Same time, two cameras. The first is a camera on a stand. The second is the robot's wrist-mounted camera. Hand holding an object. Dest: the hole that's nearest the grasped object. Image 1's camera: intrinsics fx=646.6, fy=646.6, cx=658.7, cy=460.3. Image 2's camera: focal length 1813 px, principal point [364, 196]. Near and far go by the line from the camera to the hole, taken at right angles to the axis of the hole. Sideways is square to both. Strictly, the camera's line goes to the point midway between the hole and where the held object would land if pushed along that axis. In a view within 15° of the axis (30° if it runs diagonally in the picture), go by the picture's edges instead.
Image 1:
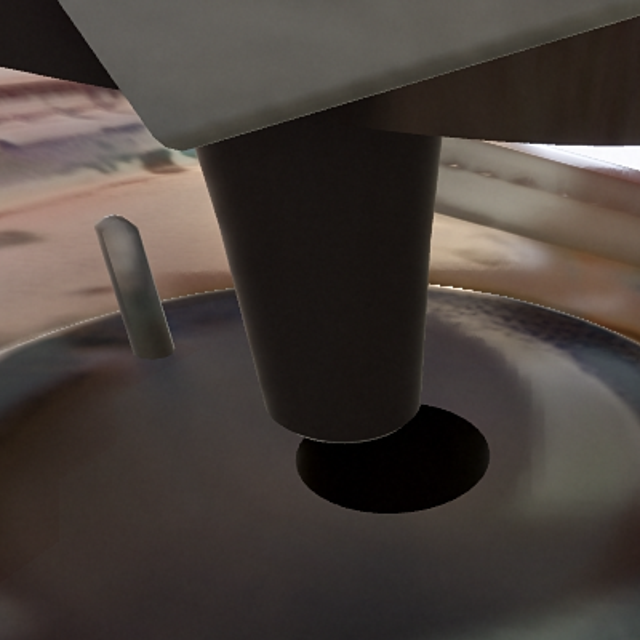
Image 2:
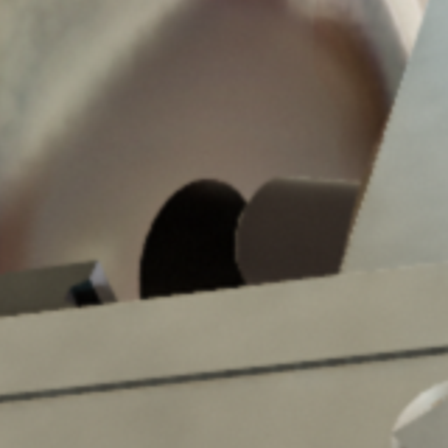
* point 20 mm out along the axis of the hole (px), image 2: [333, 291]
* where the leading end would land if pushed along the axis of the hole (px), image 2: [219, 229]
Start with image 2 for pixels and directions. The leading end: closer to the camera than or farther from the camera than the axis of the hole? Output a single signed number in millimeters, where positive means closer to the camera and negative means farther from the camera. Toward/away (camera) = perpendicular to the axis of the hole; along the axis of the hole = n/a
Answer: -2.1
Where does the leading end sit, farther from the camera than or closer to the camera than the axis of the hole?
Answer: farther
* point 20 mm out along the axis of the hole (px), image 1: [389, 296]
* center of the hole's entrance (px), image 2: [201, 267]
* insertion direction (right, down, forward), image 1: [-0.20, 0.78, 0.59]
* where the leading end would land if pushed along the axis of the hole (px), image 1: [352, 467]
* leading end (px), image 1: [346, 405]
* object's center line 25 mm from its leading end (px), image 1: [326, 156]
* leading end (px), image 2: [273, 237]
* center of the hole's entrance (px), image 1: [397, 452]
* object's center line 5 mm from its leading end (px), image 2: [305, 243]
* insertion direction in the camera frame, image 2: [-0.80, -0.11, 0.60]
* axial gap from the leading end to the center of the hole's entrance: 8.4 mm
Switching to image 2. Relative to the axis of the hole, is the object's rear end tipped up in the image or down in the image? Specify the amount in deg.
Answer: down, 1°
